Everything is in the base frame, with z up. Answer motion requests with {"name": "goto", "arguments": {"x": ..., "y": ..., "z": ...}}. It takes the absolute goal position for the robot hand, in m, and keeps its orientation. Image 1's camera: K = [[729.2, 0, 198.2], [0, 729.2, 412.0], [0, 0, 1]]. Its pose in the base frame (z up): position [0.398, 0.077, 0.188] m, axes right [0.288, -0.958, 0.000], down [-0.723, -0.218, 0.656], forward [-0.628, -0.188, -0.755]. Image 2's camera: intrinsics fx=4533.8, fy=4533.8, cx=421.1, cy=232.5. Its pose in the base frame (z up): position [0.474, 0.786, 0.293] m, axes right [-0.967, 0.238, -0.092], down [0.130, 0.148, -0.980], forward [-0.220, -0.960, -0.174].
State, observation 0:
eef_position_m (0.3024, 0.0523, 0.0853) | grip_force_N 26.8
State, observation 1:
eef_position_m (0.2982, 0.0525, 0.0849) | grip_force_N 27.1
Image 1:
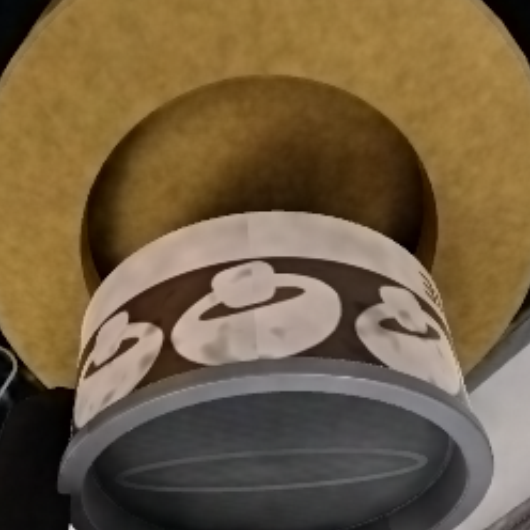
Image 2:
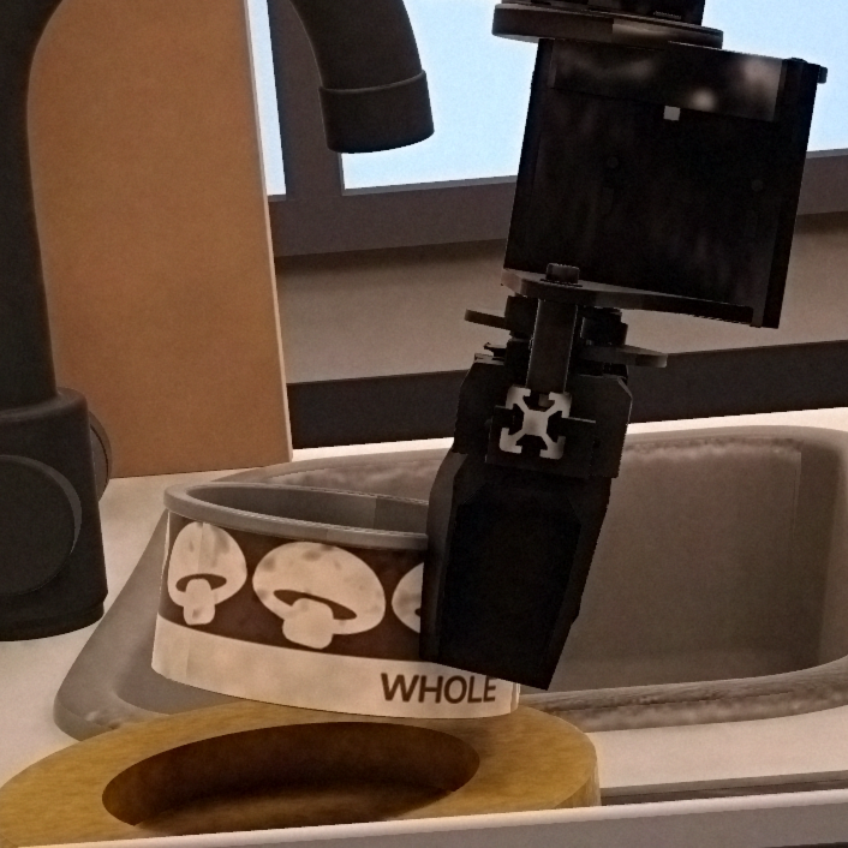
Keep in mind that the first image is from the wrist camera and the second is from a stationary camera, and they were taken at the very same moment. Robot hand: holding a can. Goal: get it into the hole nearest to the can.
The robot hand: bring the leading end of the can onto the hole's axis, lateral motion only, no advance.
{"name": "goto", "arguments": {"x": 0.3080, "y": 0.0556, "z": 0.0849}}
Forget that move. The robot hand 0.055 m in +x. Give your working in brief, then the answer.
Now at (0.2982, 0.0525, 0.0849)
Move by (0.0550, 0.0000, 0.0000)
x: 0.2982 + 0.0550 = 0.3532
y: 0.0525 + 0.0000 = 0.0525
z: 0.0849 + 0.0000 = 0.0849
So: {"name": "goto", "arguments": {"x": 0.3532, "y": 0.0525, "z": 0.0849}}
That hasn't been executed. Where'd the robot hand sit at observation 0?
(0.3024, 0.0523, 0.0853)
